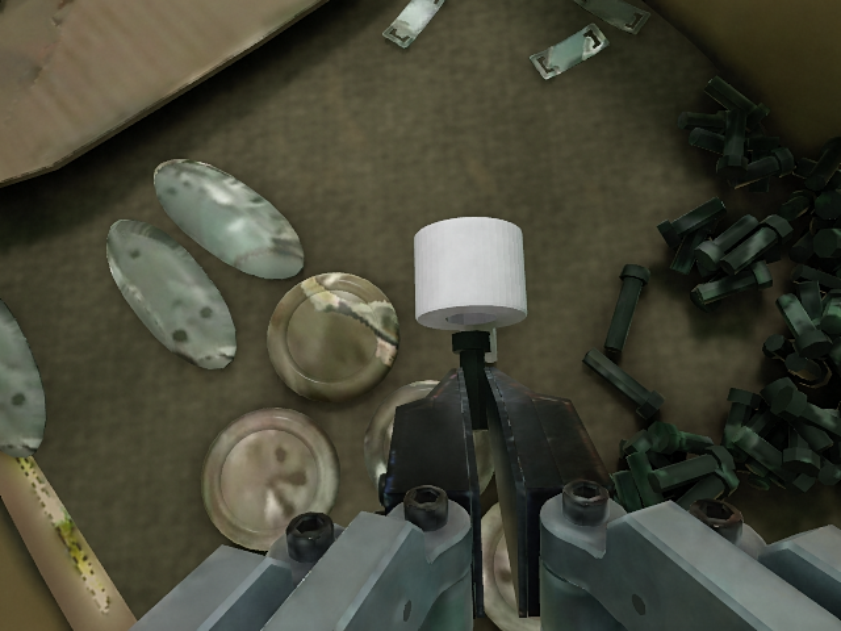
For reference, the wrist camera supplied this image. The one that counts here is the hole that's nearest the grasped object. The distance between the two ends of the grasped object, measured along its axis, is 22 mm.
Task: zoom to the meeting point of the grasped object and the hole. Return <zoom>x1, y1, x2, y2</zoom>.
<zoom>380, 290, 570, 480</zoom>
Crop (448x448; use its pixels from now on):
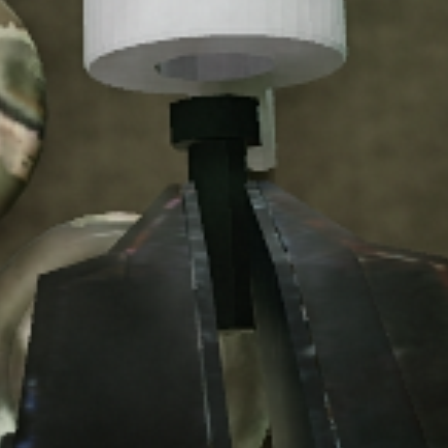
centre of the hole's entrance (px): [215, 67]
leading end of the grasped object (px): [214, 104]
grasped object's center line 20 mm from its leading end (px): [225, 314]
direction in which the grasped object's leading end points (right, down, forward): [-0.03, -0.97, 0.23]
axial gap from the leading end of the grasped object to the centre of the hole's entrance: 3.0 mm
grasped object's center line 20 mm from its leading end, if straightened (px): [223, 314]
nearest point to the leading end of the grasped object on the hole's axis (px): [216, 98]
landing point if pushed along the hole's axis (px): [213, 73]
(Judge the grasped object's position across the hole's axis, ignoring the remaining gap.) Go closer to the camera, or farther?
Closer.
